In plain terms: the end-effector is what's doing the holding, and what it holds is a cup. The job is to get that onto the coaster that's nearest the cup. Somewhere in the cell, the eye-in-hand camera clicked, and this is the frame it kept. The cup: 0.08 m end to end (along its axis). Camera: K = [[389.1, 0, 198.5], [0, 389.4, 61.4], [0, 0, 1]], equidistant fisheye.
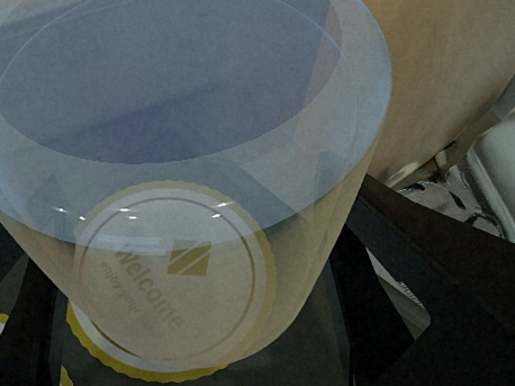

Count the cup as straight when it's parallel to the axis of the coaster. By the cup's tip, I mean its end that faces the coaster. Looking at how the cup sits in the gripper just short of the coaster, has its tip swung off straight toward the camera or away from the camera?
Its tip has swung 5° toward the camera.
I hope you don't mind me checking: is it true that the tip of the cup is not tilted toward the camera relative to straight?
No
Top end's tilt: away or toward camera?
away
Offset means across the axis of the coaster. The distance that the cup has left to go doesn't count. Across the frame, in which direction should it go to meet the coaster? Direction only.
left
